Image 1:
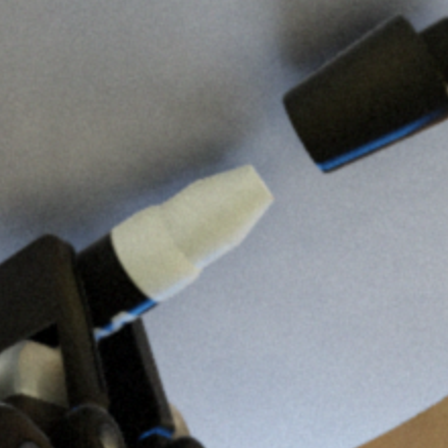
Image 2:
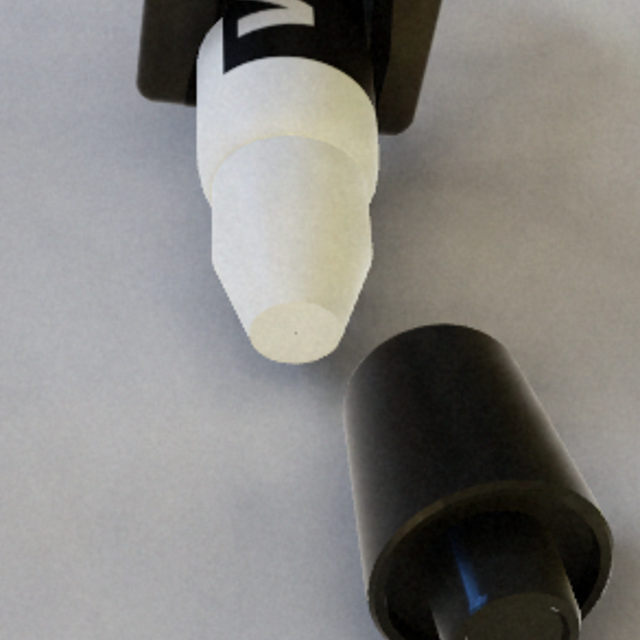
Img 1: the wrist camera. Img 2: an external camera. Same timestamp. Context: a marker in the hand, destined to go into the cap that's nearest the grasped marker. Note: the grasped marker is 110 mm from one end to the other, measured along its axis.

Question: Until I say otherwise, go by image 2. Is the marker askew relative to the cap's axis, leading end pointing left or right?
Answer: left

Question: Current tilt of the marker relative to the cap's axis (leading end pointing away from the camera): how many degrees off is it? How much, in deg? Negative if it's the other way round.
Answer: 9.6

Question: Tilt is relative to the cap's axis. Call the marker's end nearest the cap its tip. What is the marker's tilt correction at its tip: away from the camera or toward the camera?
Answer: The tip needs 9.6° toward the camera.

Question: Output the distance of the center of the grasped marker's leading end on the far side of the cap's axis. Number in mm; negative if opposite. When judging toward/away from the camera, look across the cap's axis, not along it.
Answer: -0.8
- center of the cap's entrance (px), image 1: [306, 133]
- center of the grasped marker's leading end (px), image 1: [261, 182]
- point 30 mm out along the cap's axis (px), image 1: [161, 212]
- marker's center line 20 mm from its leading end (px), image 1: [174, 241]
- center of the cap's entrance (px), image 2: [433, 397]
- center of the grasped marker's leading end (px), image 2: [295, 333]
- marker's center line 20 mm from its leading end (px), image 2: [290, 183]
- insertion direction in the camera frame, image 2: [0.35, 0.58, -0.74]
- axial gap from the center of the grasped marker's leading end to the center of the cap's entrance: 13.2 mm
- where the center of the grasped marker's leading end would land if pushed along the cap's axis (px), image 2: [318, 422]
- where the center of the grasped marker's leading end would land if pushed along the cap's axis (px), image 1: [323, 148]
